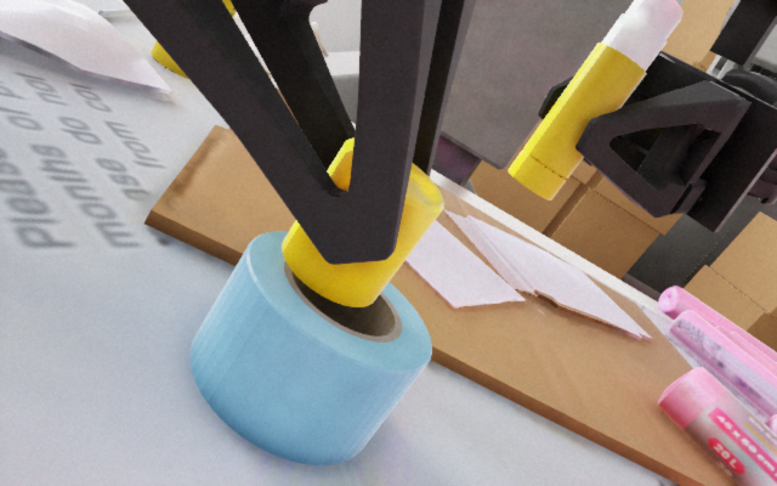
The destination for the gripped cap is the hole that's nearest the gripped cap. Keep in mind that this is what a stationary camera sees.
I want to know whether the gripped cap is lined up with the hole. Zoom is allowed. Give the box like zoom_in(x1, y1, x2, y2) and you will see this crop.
zoom_in(190, 160, 420, 390)
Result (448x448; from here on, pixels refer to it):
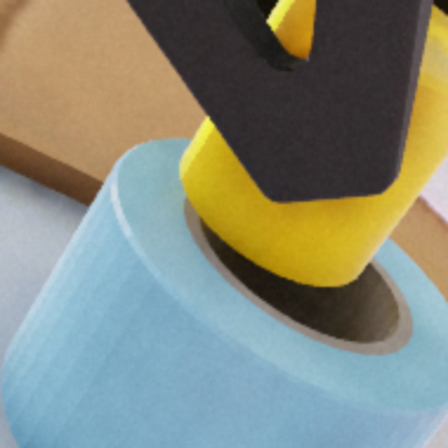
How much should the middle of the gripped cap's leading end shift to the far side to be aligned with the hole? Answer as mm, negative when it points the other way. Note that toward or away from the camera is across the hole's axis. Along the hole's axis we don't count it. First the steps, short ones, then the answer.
Bottom at (275, 210), hole at (302, 262)
Gap along the axis ≈ 2.6 mm
Pushed straight in, it lands at (264, 226)
Its miss has a component of 9.1 px to the far side
Scale that way ≈ 3.43 px/mm
Offset = 9.1 / 3.43 = 2.7 mm
Answer: -2.7
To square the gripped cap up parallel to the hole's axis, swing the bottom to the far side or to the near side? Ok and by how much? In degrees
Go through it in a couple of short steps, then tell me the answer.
If it were straight, the gripped cap would be seen about 67° from end-on
It's seen about 62° from end-on
Its back end leans 67 - 62 = 5° to the near side, so its bottom points to the far side
Answer: Near side, 5°
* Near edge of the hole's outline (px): (274, 308)
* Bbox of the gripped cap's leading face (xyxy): [179, 140, 364, 286]
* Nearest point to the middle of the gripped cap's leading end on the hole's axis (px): (313, 245)
